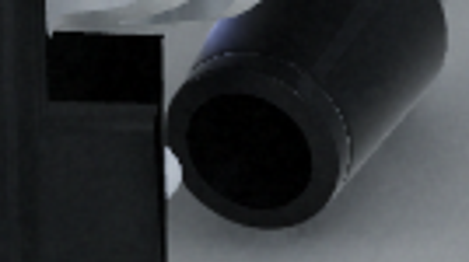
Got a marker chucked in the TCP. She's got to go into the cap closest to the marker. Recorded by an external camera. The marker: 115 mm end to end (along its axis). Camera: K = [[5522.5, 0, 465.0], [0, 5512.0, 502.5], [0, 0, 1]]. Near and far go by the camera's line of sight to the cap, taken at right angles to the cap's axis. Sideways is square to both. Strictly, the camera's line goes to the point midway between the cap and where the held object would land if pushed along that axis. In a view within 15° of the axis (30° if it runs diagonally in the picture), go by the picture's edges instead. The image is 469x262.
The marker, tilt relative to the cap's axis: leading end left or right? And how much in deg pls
Right, 6 deg
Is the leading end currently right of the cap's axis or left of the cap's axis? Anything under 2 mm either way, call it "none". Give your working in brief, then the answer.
Leading end at [157, 162], cap at [249, 151]
Gap along the axis ≈ 6.8 mm
Pushed straight in, it lands at [188, 121]
Its miss has a component of 66.9 px left
Scale that way ≈ 12.26 px/mm
Offset = 66.9 / 12.26 = 5.5 mm
=> Left
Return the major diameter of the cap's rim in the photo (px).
134 px
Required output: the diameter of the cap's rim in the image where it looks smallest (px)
104 px
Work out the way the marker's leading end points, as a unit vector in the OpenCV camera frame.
[0.40, -0.48, 0.78]
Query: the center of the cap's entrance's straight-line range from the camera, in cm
45.2 cm
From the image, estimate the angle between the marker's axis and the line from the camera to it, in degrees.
38 deg
